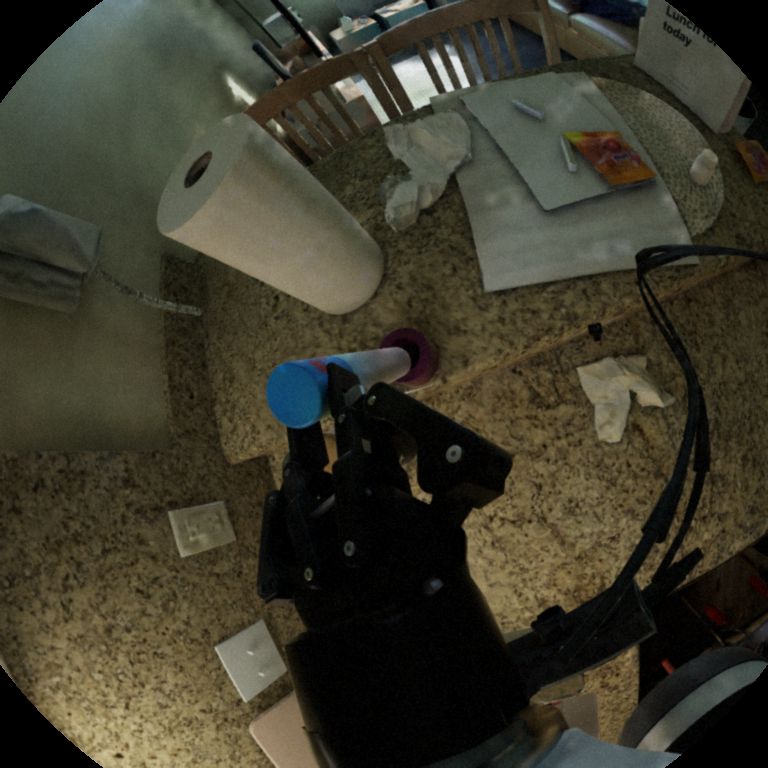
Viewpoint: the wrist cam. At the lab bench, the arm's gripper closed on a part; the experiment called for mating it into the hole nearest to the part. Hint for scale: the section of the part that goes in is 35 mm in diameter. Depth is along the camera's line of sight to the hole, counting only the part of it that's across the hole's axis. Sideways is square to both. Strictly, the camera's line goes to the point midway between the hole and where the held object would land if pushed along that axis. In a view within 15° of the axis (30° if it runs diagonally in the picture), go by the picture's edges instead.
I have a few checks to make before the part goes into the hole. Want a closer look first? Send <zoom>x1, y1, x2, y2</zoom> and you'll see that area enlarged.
<zoom>340, 280, 470, 410</zoom>
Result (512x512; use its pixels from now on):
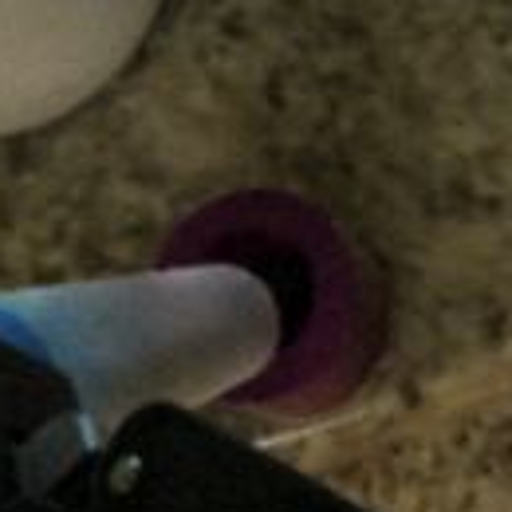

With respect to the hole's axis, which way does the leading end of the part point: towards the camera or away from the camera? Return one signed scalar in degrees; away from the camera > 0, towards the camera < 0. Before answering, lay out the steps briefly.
Leading end at (222, 324)
50 mm back along its center line: (173, 342)
If it were straight, that would be at (151, 293)
The difference has a component of 37.7 px towards the camera
At about 3.62 px/mm, that's 37.7 / 3.62 = 10.4 mm
Its back end leans asin(10.4 / 50) = 12° that way, so its leading end points away from the camera
So: 12

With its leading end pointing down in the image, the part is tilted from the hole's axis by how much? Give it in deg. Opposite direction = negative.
-10

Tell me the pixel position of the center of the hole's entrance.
(249, 294)

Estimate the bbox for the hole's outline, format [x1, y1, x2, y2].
[186, 227, 314, 363]

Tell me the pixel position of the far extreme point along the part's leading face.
(168, 300)

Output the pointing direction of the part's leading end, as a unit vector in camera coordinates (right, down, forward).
[0.28, -0.15, 0.95]

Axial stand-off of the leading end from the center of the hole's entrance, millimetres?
Unclear at this size: probably 0 to 22 mm. A closer look would settle it.

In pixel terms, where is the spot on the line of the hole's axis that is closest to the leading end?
(235, 287)

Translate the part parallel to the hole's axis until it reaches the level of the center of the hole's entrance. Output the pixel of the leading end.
(236, 330)
